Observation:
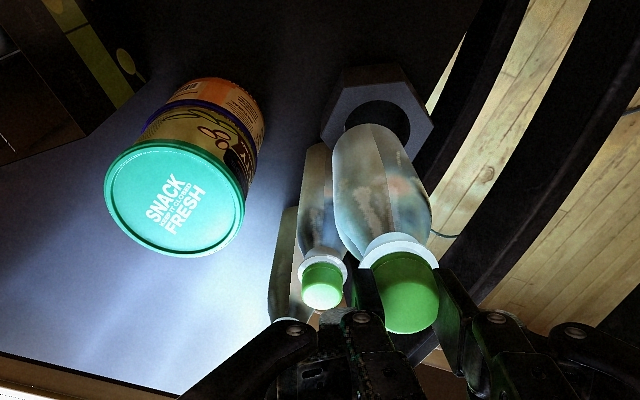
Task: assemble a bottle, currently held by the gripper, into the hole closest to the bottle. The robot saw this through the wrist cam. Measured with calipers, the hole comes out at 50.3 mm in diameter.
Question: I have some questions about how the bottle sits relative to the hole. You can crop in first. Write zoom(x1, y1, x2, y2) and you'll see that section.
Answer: zoom(160, 10, 550, 400)
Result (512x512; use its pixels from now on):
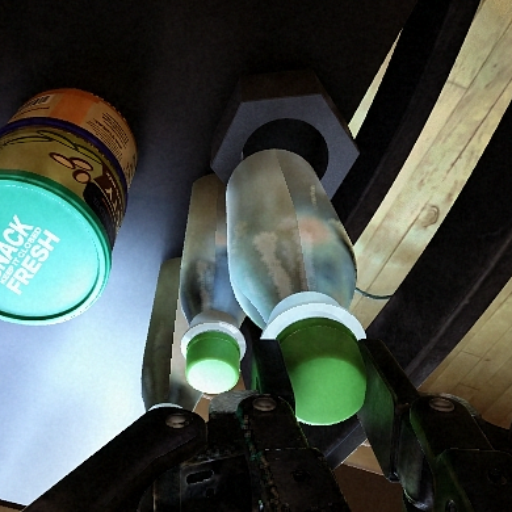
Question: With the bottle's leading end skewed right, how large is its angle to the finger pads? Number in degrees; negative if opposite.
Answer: 0
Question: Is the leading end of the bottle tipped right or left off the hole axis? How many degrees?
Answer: 3° left
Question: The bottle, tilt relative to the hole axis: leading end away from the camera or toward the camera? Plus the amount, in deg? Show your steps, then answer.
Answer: If it were straight, the bottle would be seen about 28° from end-on
It's seen about 19° from end-on
Its back end leans 28 - 19 = 9° toward the camera, so its leading end points away from the camera
Final answer: 9° away
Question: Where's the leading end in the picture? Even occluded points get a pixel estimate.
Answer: (273, 194)
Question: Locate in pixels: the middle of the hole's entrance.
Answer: (284, 160)
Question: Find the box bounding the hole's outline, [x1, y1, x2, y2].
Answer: [240, 118, 328, 198]
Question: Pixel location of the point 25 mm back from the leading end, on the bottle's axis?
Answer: (277, 211)
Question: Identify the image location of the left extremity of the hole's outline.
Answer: (241, 167)
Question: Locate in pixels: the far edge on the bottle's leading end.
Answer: (280, 237)
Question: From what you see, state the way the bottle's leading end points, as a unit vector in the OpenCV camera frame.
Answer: [0.02, -0.41, 0.91]
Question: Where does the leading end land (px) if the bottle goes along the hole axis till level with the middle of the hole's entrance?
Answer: (268, 163)
